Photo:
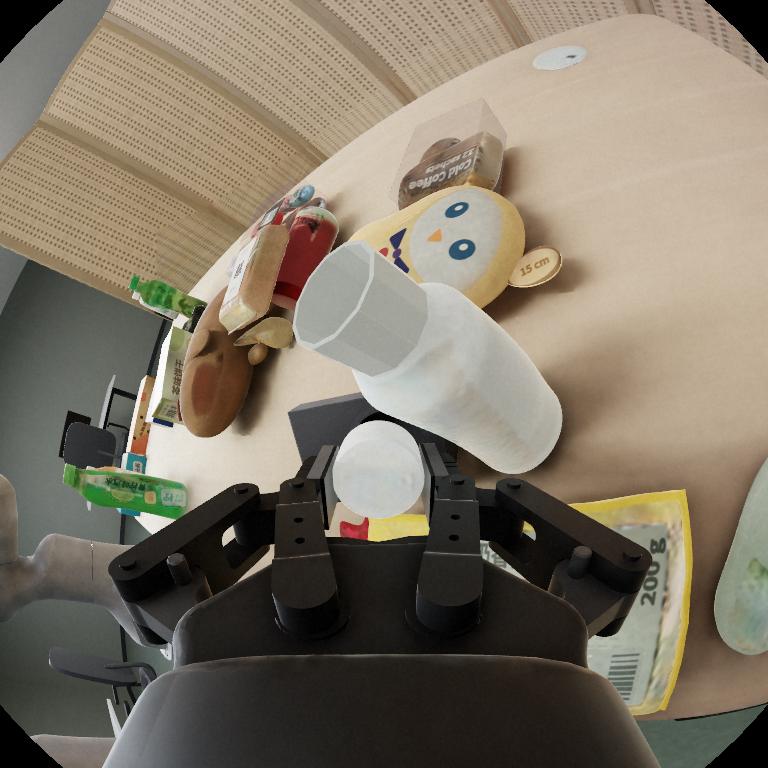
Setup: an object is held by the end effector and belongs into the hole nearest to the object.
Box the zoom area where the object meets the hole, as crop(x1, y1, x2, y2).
crop(300, 330, 470, 500)
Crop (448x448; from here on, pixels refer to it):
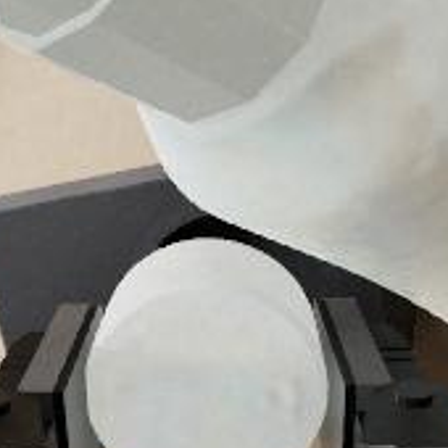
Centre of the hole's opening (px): (231, 306)
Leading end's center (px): (209, 337)
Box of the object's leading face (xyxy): [105, 236, 315, 431]
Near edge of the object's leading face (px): (241, 240)
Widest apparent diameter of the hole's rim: 191 px
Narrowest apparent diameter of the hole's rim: 178 px
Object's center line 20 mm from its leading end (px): (206, 385)
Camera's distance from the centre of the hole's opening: 18.4 cm
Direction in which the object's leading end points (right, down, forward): [0.02, -0.17, 0.99]
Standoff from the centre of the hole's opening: 22.9 mm
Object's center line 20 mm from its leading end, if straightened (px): (193, 384)
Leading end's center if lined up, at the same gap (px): (217, 349)
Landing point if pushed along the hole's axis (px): (224, 295)
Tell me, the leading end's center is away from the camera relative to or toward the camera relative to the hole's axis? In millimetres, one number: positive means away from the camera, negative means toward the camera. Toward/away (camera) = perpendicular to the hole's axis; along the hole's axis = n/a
-1.7
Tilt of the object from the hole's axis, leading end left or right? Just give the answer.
Left
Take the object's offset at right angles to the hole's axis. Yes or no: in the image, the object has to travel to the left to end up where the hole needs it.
No
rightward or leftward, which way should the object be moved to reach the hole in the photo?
rightward
